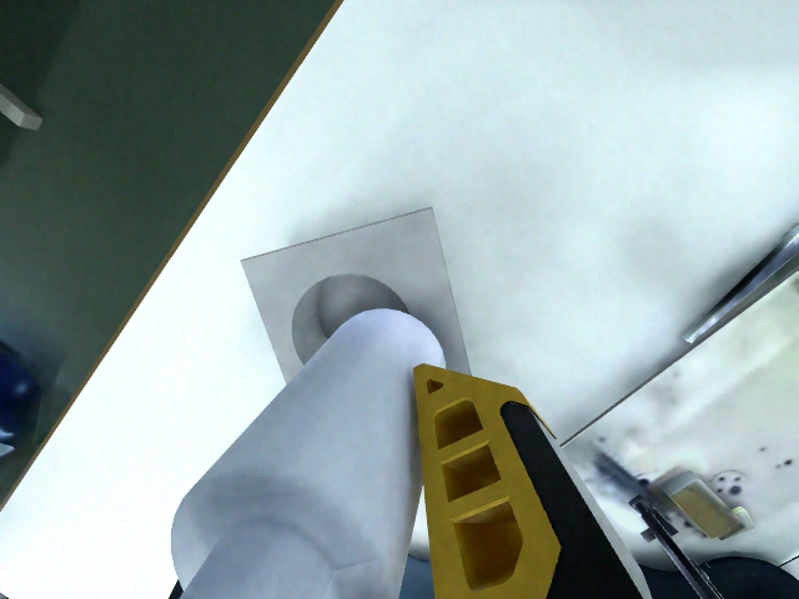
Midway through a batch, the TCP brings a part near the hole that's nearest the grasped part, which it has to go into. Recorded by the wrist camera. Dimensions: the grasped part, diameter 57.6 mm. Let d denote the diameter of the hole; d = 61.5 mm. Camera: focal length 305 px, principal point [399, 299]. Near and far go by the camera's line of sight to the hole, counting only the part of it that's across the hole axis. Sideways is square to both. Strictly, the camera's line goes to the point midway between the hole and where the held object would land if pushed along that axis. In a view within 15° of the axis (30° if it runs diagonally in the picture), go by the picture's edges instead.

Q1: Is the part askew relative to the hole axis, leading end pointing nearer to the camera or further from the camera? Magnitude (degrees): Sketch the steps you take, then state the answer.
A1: Leading end at [385, 367]
50 mm back along its center line: [353, 427]
If it were straight, that would be at [365, 436]
The difference has a component of 2.9 px nearer to the camera
At about 2.68 px/mm, that's 2.9 / 2.68 = 1.1 mm
Its tail end leans asin(1.1 / 50) = 1° that way, so its leading end points further from the camera
So: 1° further

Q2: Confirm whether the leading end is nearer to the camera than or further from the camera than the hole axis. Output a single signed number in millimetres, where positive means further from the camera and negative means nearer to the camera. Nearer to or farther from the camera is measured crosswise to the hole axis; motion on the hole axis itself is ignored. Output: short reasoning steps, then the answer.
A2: Leading end at [385, 367], hole at [352, 335]
Gap along the axis ≈ 5.7 mm
Pushed straight in, it lands at [386, 362]
Its miss has a component of 10.4 px further from the camera
Scale that way ≈ 1.86 px/mm
Offset = 10.4 / 1.86 = 5.6 mm
So: 5.6

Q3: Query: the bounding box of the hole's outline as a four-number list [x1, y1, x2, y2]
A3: [291, 273, 414, 391]

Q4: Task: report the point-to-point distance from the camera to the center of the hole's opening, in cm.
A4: 15.3 cm

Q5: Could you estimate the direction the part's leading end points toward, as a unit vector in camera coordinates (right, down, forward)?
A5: [0.16, -0.17, 0.97]

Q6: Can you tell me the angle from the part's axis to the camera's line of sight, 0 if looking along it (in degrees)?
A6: 25

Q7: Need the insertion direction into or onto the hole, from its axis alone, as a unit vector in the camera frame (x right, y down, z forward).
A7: [0.08, -0.23, 0.97]
